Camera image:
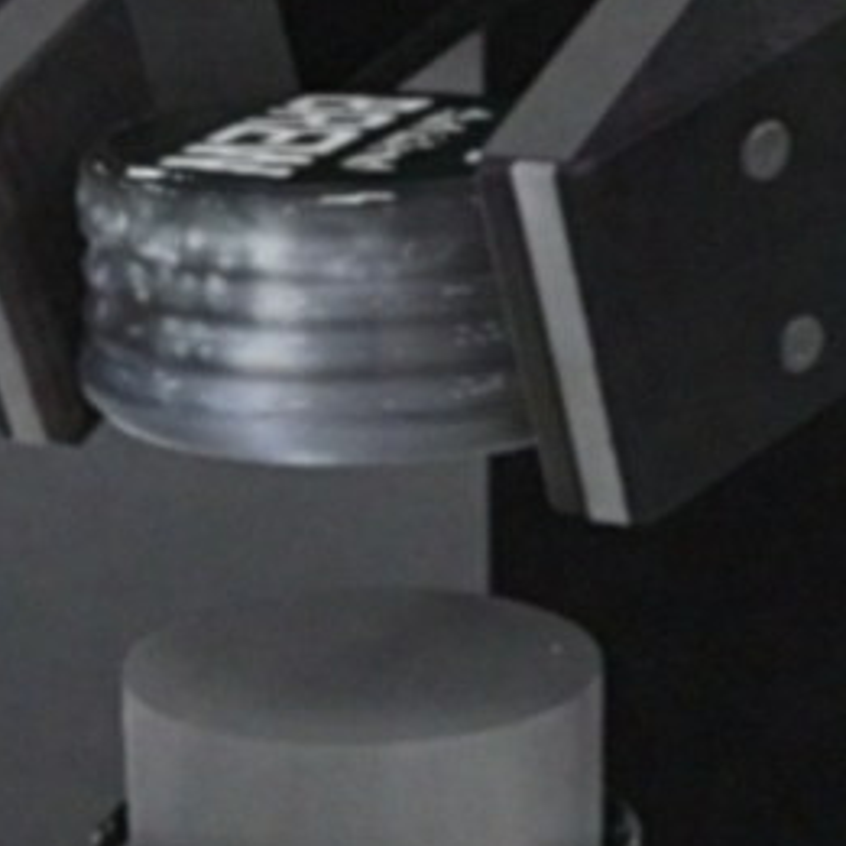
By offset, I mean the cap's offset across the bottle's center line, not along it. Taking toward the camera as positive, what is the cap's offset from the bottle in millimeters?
2.3 mm
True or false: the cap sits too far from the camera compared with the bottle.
False
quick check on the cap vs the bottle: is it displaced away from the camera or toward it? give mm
toward the camera, 2.3 mm
